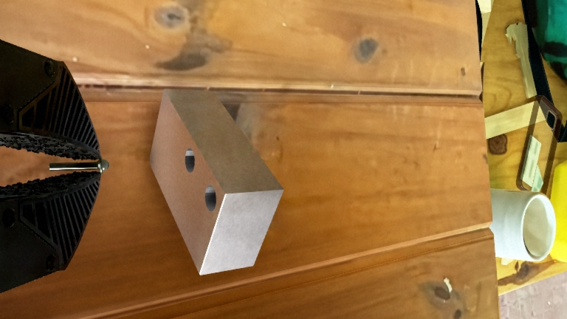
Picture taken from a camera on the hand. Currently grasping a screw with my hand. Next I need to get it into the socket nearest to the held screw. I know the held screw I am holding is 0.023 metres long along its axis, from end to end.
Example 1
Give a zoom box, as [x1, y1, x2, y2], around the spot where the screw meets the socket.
[10, 70, 210, 270]
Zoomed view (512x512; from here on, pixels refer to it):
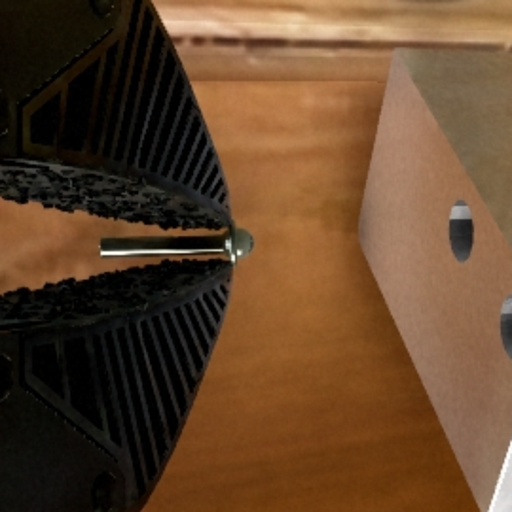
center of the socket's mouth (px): (460, 231)
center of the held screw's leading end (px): (254, 242)
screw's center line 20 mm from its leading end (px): (119, 247)
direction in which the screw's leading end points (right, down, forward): [0.93, -0.03, 0.37]
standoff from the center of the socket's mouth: 3.3 cm
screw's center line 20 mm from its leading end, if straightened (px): (120, 247)
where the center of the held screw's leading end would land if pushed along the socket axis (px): (445, 236)
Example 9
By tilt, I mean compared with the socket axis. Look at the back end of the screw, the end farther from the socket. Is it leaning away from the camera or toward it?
Away
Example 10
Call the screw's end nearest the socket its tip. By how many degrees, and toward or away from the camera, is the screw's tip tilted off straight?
12 degrees, toward the camera.
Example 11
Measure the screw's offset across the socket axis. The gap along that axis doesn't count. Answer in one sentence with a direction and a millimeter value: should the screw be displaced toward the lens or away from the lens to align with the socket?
It should be displaced 7 mm toward the lens.
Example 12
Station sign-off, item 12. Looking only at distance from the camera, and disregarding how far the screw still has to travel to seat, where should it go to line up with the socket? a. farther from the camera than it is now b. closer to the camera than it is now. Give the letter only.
b
